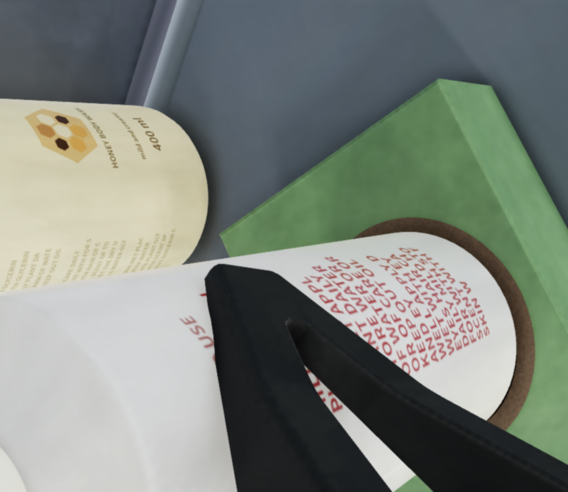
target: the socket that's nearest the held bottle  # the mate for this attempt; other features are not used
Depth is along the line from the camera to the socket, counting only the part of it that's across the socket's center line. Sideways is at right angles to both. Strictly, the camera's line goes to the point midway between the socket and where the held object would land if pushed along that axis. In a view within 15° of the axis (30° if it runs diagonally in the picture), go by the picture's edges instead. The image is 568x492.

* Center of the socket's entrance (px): (416, 338)
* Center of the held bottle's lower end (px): (415, 336)
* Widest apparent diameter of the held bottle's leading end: 212 px
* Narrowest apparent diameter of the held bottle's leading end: 186 px
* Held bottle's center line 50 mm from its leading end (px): (319, 376)
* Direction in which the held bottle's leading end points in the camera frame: [0.54, -0.08, 0.84]

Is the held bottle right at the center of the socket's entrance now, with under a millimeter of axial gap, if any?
No
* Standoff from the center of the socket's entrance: 5.7 mm
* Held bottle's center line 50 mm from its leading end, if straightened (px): (311, 380)
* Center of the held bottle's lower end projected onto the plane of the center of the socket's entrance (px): (424, 332)

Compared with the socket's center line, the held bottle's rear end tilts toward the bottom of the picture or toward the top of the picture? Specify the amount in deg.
0°

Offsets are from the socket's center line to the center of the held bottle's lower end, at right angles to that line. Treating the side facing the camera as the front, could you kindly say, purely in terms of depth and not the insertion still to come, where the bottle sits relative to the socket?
In front of it

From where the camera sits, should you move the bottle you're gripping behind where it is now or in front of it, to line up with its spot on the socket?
Behind

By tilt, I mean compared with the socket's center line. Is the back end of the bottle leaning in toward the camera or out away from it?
toward

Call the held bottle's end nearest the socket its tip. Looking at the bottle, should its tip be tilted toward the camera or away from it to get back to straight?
toward
